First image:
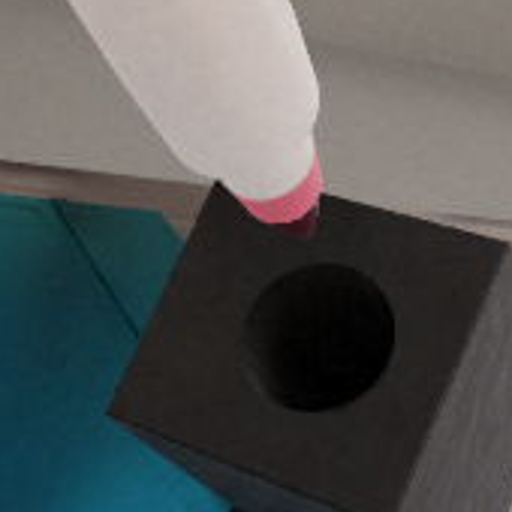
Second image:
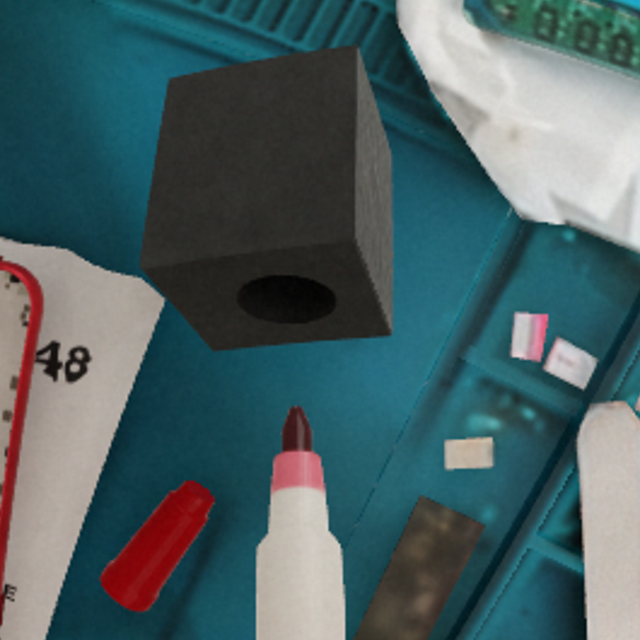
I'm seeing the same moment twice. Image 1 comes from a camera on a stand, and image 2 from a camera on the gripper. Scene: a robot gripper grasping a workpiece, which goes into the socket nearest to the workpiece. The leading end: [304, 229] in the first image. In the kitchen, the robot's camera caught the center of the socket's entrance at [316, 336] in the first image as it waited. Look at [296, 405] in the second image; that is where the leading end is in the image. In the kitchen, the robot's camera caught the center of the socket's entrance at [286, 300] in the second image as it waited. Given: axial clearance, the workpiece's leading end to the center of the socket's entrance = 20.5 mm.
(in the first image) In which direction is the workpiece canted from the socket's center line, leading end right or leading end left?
Left
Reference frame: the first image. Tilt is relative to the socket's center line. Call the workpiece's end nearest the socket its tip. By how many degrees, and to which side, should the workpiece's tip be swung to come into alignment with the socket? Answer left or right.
4.0 degrees, right
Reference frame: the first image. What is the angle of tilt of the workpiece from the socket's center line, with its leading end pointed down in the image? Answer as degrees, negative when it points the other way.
-1.0
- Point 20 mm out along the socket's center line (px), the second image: [280, 413]
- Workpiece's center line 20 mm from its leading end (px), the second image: [298, 536]
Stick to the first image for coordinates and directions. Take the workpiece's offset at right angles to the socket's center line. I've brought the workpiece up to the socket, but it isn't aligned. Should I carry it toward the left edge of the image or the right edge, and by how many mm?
The left edge, 4.9 mm
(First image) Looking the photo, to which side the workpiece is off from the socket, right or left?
Right
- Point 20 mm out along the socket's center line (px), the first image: [253, 258]
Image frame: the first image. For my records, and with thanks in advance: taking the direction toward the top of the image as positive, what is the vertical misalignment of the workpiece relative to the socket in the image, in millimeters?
+1.6 mm
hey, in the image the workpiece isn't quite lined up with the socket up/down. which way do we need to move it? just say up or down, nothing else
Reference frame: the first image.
down
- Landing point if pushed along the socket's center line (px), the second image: [301, 287]
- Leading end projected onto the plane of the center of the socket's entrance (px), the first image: [362, 314]
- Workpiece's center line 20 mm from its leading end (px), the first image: [245, 119]
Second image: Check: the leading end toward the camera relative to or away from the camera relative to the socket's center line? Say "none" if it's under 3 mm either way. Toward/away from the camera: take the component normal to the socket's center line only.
Toward
